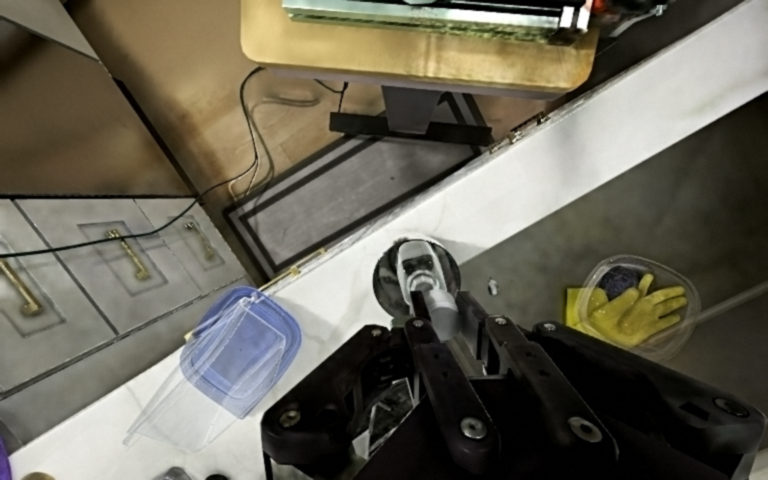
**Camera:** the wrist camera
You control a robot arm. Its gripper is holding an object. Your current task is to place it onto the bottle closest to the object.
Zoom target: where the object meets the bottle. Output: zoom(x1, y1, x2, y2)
zoom(380, 250, 480, 350)
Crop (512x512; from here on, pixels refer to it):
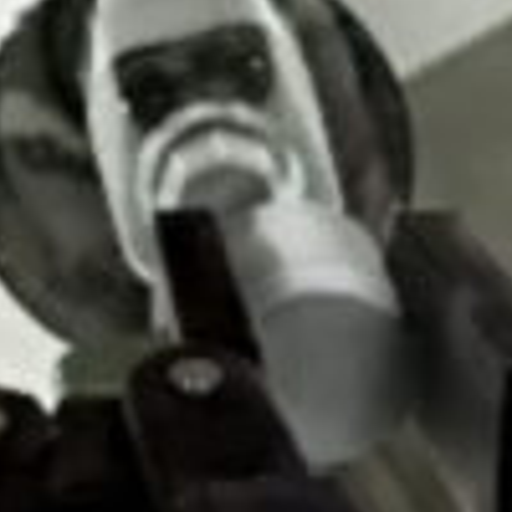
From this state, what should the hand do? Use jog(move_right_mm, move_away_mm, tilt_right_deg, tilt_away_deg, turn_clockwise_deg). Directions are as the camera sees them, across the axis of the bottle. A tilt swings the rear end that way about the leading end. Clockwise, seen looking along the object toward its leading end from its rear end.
jog(-4.9, -1.7, -1, -13, 0)
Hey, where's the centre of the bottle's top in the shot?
[227, 215]
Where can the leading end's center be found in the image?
[286, 282]
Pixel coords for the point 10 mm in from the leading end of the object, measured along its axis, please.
[303, 332]
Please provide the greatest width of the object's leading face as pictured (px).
193
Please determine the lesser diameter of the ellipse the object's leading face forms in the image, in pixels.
161
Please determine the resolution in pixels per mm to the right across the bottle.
7.4
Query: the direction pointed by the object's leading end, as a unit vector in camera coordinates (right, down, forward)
[-0.02, -0.35, 0.94]
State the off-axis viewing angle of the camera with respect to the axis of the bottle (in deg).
20
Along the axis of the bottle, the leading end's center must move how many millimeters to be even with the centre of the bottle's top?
22.8 mm
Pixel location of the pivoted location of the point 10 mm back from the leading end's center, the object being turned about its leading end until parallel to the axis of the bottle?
[297, 316]
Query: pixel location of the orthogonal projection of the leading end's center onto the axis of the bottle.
[243, 279]
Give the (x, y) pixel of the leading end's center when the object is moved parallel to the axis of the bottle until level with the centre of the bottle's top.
[265, 218]
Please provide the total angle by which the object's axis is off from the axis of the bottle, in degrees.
13
